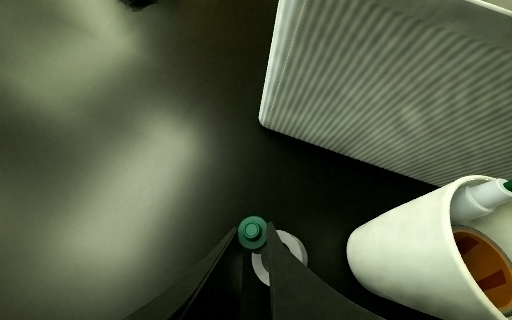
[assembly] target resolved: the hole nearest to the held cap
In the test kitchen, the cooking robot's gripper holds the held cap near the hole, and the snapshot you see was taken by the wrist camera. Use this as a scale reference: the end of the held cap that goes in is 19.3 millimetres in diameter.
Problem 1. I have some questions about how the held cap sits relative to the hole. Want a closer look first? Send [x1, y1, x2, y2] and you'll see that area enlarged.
[210, 190, 310, 290]
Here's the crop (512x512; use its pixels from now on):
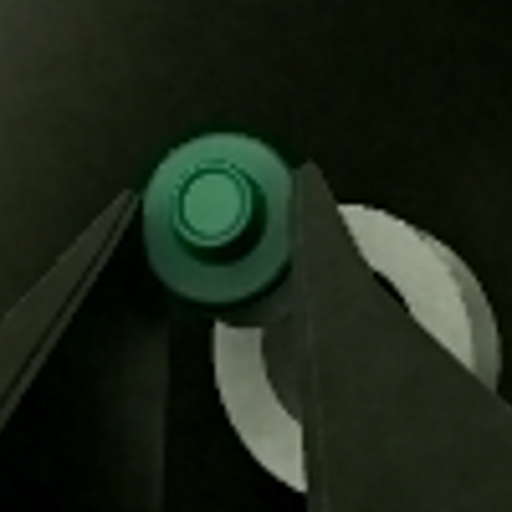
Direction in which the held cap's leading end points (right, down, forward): [0.16, 0.55, 0.82]
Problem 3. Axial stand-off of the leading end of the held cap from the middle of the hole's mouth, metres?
Hard to tell when looking along the axis: probably 0.0000 to 0.0160 m. A look from the side would settle it.
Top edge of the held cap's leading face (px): [256, 194]
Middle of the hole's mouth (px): [338, 345]
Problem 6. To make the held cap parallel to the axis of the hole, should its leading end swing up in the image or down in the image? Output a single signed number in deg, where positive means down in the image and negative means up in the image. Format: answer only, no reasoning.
-9
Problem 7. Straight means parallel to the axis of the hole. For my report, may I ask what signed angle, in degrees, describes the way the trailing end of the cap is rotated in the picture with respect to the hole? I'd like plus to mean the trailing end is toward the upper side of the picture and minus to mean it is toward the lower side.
+9°
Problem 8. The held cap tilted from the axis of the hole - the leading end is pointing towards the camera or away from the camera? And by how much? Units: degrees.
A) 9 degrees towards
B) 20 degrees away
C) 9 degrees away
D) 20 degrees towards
C
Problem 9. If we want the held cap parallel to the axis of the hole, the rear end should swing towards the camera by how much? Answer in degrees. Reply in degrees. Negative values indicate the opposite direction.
-9
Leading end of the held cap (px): [248, 259]
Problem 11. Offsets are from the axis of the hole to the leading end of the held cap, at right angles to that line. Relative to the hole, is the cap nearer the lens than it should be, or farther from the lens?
Farther
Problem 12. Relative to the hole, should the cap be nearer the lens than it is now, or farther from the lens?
Nearer
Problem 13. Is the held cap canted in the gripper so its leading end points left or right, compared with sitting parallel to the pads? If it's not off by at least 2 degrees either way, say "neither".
neither
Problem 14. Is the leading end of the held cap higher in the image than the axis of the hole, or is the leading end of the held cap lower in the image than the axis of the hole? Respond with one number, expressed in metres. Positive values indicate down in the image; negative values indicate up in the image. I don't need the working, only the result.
-0.0092
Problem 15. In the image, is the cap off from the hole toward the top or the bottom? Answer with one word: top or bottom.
top
